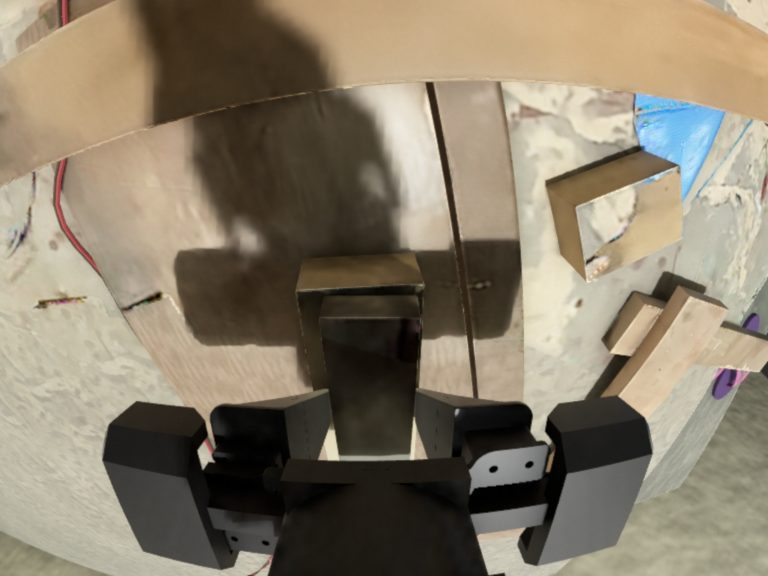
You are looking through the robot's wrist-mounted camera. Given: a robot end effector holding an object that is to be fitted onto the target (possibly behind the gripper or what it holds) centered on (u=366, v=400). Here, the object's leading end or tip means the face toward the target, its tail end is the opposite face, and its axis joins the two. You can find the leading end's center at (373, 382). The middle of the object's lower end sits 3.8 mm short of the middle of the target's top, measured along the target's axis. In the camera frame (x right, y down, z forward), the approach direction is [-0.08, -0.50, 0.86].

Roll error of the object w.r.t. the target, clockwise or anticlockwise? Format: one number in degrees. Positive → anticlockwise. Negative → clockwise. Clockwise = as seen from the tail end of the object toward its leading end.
-1

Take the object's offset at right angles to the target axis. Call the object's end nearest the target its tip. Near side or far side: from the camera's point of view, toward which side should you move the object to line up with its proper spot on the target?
Far side

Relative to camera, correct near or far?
Far

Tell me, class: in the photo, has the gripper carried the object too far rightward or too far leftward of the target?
It has carried it too far rightward.

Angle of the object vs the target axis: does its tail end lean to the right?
No

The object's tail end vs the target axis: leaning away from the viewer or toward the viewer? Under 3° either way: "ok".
ok

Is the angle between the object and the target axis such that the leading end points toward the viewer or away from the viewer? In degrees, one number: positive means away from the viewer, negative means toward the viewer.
0

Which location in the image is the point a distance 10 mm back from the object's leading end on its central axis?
(372, 396)

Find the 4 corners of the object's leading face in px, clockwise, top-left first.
(323, 294), (417, 294), (408, 442), (341, 442)

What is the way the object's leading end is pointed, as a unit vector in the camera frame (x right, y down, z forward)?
[0.00, -0.51, 0.86]

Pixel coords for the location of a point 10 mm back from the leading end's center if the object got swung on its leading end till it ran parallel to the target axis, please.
(374, 396)

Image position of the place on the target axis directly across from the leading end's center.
(367, 405)

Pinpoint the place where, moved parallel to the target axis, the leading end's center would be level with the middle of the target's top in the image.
(372, 377)
